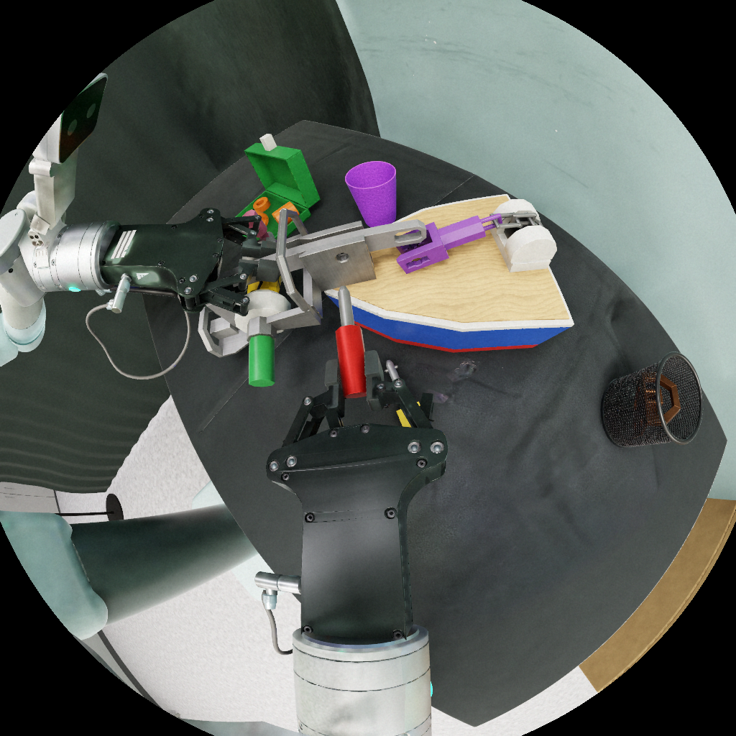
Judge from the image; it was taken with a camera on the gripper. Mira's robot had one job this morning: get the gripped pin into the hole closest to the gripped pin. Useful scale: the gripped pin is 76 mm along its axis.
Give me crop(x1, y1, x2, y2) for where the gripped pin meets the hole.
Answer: crop(270, 220, 380, 330)
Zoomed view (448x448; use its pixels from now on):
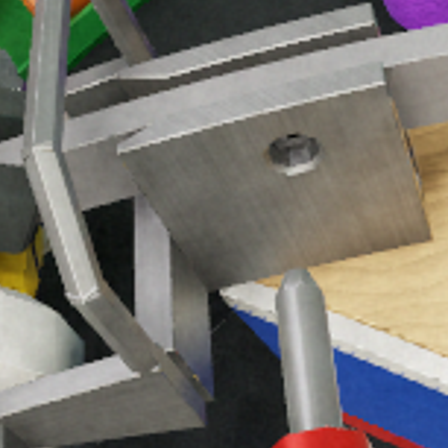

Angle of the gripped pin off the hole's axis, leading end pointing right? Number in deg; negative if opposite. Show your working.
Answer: Leading end at (296, 273)
30 mm back along its center line: (316, 430)
If it were straight, that would be at (312, 429)
The difference has a component of 4.0 px right
At about 6.31 px/mm, that's 4.0 / 6.31 = 0.6 mm
Its tail end leans asin(0.6 / 30) = 1° that way, so its leading end points left
Answer: -1

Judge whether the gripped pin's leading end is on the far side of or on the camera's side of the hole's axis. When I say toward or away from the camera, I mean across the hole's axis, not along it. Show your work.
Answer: Leading end at (296, 273), hole at (294, 153)
Gap along the axis ≈ 28.9 mm
Pushed straight in, it lands at (284, 147)
Its miss has a component of 7.7 px towards the camera
Scale that way ≈ 3.44 px/mm
Offset = 7.7 / 3.44 = 2.2 mm
Answer: camera's side

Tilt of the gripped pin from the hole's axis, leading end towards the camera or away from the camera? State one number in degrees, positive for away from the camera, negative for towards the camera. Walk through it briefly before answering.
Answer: Leading end at (296, 273)
30 mm back along its center line: (316, 430)
If it were straight, that would be at (312, 429)
The difference has a component of 1.6 px away from the camera
At about 2.78 px/mm, that's 1.6 / 2.78 = 0.6 mm
Its tail end leans asin(0.6 / 30) = 1° that way, so its leading end points towards the camera
Answer: -1
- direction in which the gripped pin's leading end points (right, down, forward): [-0.14, -0.95, 0.27]
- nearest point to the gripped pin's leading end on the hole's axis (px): (307, 279)
